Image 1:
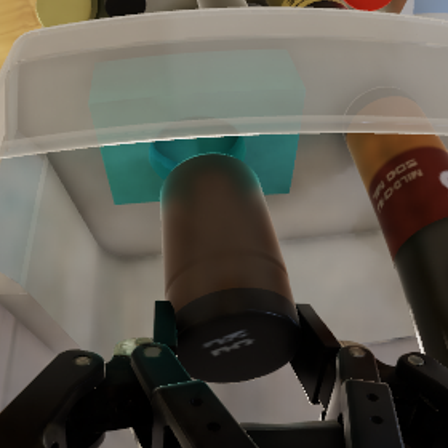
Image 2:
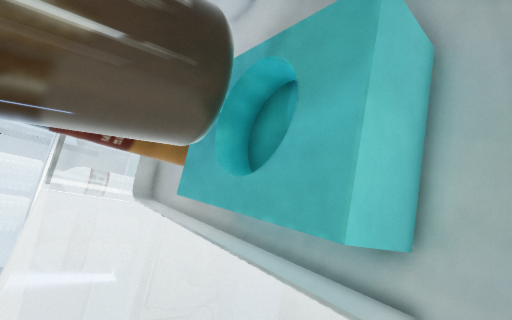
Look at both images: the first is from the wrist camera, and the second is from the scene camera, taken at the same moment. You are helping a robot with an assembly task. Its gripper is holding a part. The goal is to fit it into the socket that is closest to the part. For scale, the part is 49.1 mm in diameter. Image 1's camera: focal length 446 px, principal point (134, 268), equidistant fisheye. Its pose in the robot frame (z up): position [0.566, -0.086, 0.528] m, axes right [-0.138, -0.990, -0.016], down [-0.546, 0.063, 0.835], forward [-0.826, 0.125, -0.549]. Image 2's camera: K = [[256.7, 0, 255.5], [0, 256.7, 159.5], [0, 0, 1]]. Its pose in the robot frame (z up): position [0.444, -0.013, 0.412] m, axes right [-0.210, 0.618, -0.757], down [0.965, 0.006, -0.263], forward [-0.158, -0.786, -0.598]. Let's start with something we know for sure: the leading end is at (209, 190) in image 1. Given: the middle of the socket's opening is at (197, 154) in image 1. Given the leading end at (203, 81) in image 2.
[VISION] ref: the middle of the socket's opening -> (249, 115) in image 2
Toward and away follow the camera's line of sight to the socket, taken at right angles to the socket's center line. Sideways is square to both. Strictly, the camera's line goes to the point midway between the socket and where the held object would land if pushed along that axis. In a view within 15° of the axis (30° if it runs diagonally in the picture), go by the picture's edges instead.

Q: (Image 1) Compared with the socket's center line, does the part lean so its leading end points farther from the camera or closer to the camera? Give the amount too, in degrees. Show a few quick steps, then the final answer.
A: If it were straight, the part would be seen about 47° from end-on
It's seen about 38° from end-on
Its back end leans 47 - 38 = 9° closer to the camera, so its leading end points farther from the camera
Final answer: Farther, 9°
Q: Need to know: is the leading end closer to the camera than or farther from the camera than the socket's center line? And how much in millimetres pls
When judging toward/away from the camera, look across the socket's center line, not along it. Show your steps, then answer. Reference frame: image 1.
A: Image 1: leading end at (209, 190), socket at (197, 154)
Image 2: leading end at (203, 81), socket at (249, 115)
Let g be the gap along the axis, d the offset away from image 1's camera, and s the offset to the right in image 1
s ≈ 3.7 mm
In image 1 it looks 18.2 mm out along the axis: 0.67 g + 0.74 d - 0.01 s = 18.2
In image 2 it looks -4.1 mm across the axis (down is positive): -0.9 d + 0.43 s = -4.1
Solving: g = 20.2 mm, d = 6.3 mm
Final answer: Farther, 6.3 mm
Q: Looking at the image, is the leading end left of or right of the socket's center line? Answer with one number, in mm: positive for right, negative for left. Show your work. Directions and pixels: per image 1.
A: Leading end at (209, 190), socket at (197, 154)
Gap along the axis ≈ 20.1 mm
Pushed straight in, it lands at (205, 162)
Its miss has a component of 7.3 px right
Scale that way ≈ 1.94 px/mm
Offset = 7.3 / 1.94 = 3.8 mm
Final answer: 3.8
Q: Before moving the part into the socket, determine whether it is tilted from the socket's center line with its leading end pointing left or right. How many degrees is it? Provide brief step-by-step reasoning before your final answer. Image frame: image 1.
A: Leading end at (209, 190)
50 mm back along its center line: (223, 265)
If it were straight, that would be at (219, 277)
The difference has a component of 4.5 px right
At about 2.39 px/mm, that's 4.5 / 2.39 = 1.9 mm
Its back end leans asin(1.9 / 50) = 2° that way, so its leading end points left
Final answer: Left, 2°
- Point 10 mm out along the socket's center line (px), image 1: (199, 168)
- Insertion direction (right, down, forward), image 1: [0.02, -0.84, 0.55]
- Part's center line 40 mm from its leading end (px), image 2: (69, 39)
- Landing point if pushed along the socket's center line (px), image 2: (246, 103)
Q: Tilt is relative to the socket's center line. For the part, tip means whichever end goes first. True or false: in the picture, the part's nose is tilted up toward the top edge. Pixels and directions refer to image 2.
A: True
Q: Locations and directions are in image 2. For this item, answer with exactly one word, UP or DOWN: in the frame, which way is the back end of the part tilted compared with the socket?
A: DOWN
